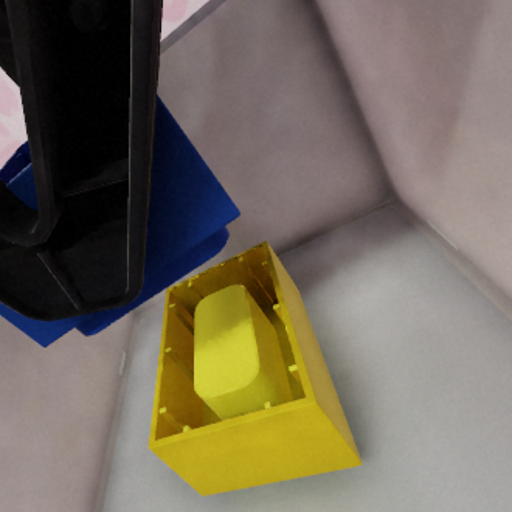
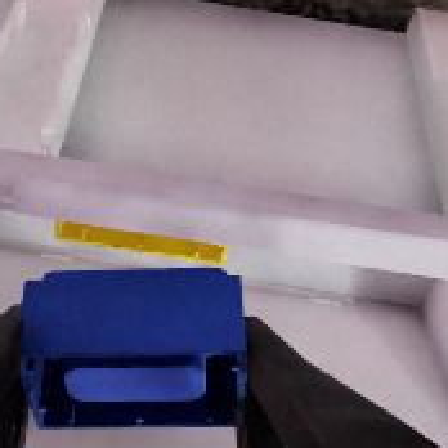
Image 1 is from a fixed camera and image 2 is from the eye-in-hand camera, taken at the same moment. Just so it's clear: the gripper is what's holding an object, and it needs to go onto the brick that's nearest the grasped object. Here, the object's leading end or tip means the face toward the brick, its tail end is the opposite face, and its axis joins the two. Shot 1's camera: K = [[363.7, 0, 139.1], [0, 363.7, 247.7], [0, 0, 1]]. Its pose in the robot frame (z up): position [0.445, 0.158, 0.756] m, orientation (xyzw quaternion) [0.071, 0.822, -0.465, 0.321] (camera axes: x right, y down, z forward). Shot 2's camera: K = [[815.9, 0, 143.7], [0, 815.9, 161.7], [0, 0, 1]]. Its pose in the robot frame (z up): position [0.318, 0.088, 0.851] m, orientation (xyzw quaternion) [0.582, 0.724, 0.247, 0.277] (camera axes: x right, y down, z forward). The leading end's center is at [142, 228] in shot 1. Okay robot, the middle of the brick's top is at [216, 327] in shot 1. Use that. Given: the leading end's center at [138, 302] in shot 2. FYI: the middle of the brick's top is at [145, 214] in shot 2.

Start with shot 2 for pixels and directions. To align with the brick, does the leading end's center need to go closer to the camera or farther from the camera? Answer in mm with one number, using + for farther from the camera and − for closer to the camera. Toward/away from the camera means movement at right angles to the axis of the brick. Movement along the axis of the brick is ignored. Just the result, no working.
1.6
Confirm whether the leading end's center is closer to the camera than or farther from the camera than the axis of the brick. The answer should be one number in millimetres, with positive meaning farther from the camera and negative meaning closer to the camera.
-1.6
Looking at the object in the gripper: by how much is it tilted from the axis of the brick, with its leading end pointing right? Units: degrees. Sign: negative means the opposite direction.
-5
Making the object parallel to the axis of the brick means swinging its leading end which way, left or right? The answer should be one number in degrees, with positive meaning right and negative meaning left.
5
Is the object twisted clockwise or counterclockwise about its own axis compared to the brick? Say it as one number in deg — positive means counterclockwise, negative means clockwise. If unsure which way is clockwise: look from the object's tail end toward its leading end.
10
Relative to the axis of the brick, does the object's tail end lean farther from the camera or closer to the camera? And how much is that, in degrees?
1 degree farther
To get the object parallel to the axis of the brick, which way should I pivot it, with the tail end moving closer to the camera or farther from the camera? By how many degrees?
1 degree closer
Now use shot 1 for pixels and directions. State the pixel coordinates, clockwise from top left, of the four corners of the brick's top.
[165, 288], [267, 239], [318, 403], [146, 450]
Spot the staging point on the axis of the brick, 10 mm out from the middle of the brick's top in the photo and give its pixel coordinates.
[192, 297]
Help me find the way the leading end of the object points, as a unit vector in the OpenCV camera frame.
[0.62, 0.66, 0.43]
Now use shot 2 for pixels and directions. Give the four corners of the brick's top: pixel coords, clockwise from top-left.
[57, 156], [246, 186], [224, 267], [53, 239]
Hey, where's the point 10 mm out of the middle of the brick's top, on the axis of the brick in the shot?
[140, 242]
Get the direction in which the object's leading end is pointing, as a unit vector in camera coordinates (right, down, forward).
[0.03, -0.70, 0.71]
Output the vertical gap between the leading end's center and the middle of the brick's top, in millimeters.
30.0
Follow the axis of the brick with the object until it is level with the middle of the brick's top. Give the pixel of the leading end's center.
[151, 211]
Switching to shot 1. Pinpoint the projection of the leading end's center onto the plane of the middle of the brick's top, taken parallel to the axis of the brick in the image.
[223, 329]
